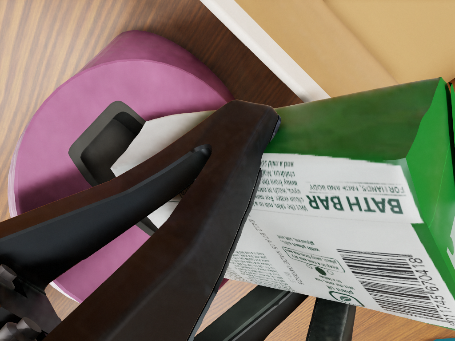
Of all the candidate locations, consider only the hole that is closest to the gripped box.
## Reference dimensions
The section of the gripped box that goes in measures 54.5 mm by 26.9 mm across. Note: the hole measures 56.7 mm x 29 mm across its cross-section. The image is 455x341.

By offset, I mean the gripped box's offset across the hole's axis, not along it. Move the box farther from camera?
Yes
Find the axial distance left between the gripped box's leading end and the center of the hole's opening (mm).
25 mm
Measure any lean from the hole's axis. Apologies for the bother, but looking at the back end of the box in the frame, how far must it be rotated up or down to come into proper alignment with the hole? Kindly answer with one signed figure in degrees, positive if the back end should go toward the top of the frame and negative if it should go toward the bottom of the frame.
+8.2°
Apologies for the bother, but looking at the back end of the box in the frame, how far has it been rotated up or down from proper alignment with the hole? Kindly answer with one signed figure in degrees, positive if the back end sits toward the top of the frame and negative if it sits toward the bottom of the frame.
-8.2°
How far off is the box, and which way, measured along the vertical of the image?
7 mm toward the bottom
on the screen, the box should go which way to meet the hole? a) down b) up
b
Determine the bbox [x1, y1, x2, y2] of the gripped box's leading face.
[108, 123, 233, 271]
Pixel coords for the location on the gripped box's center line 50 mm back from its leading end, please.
(310, 210)
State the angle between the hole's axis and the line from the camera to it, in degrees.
23.7°
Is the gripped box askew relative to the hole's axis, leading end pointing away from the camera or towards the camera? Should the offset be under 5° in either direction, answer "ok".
towards
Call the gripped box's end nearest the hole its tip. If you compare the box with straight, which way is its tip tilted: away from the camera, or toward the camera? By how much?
Toward the camera, 12.8 degrees
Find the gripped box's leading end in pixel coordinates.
(179, 201)
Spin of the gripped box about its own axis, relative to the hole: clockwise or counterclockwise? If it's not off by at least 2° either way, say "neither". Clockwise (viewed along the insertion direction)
neither
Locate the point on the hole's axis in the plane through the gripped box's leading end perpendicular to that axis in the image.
(186, 178)
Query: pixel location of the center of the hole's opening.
(156, 185)
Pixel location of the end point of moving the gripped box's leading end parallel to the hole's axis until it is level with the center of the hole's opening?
(150, 206)
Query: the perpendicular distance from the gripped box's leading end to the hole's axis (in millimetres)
8 mm
